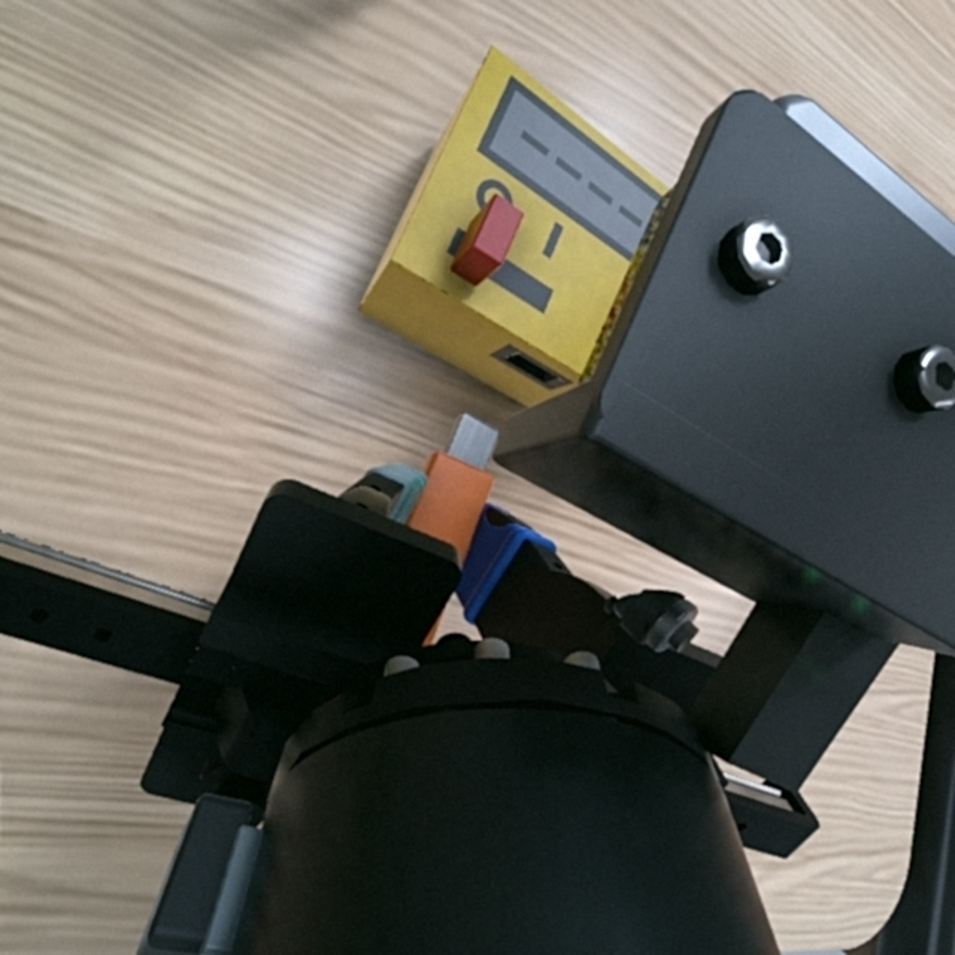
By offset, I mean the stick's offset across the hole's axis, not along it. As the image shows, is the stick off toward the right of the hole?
No
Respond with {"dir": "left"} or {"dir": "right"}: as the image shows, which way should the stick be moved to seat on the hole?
{"dir": "right"}
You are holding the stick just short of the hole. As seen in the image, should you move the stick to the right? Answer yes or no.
Yes
